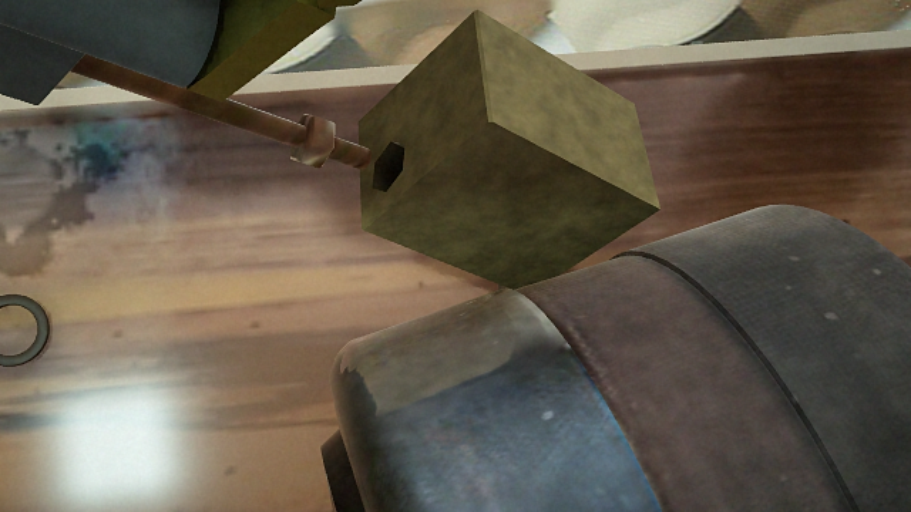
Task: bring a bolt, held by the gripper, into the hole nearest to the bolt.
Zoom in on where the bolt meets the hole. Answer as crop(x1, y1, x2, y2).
crop(200, 50, 470, 320)
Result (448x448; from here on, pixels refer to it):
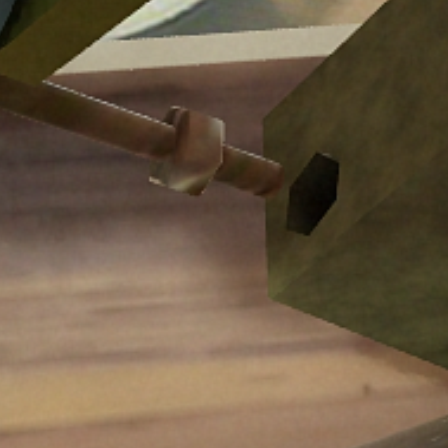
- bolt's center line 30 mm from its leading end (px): (48, 103)
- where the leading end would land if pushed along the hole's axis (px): (288, 188)
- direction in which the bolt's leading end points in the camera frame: [0.79, 0.23, 0.57]
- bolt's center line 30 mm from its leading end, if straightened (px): (54, 83)
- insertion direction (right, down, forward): [0.76, 0.31, 0.57]
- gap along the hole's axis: 2 mm
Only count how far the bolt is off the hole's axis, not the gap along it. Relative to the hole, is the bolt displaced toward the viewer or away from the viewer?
Away from the viewer
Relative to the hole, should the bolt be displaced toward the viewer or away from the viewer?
Toward the viewer
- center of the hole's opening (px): (312, 193)
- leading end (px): (274, 181)
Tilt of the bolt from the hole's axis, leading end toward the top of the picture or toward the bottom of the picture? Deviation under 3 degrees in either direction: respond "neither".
up
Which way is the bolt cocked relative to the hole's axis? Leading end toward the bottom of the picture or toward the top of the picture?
up
